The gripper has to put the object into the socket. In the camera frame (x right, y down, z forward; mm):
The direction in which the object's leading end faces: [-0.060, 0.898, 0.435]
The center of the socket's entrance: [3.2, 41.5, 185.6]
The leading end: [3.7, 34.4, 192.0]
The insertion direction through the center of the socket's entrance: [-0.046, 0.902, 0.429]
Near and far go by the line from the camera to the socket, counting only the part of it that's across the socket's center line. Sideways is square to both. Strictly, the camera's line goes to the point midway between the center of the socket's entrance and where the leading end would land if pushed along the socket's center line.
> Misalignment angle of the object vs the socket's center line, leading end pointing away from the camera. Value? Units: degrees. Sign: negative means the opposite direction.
0

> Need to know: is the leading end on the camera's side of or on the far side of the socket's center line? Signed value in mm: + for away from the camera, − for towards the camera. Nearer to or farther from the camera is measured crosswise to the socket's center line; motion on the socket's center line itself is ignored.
9

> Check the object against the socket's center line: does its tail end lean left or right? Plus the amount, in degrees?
1° right
